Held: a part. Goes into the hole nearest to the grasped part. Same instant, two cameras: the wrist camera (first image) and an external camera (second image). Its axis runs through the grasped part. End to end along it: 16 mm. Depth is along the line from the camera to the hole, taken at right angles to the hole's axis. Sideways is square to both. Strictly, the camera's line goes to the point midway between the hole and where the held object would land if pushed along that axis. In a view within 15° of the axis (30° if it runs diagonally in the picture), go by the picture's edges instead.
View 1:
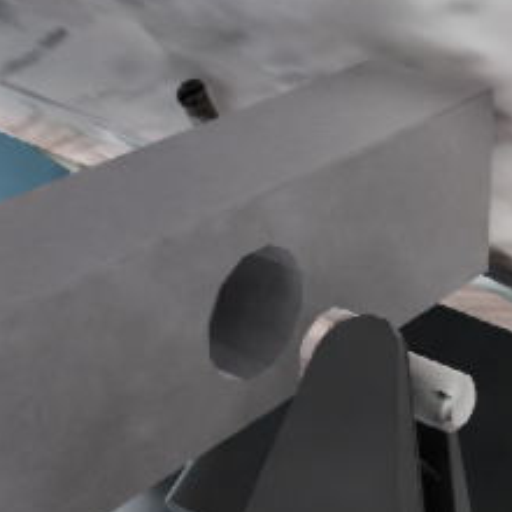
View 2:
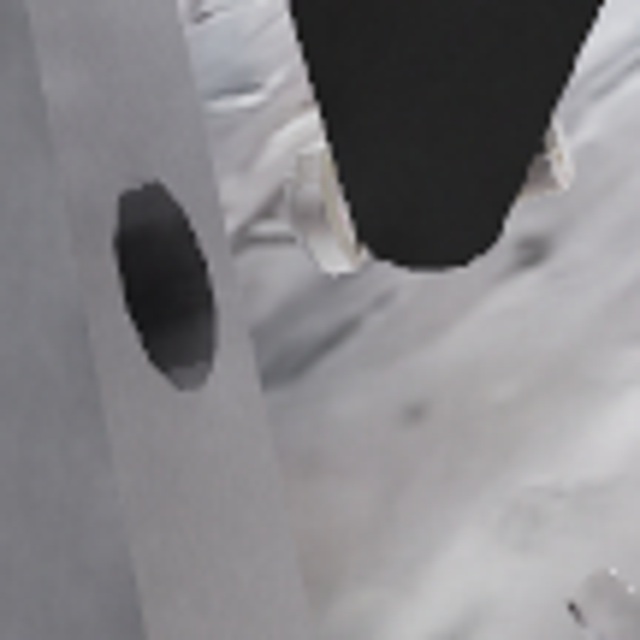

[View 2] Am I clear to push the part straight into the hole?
Yes. It's lined up and straight, so slide it straight in.
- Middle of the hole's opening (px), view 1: [257, 313]
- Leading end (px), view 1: [314, 343]
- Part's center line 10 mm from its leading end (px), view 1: [406, 382]
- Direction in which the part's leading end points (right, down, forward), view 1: [-0.80, -0.20, 0.57]
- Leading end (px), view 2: [298, 217]
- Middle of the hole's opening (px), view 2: [169, 282]
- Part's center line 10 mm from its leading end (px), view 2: [461, 172]
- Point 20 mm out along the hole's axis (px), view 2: [493, 191]
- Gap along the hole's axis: 0.85 cm
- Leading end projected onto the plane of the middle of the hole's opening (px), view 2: [167, 254]
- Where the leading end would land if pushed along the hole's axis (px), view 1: [244, 315]
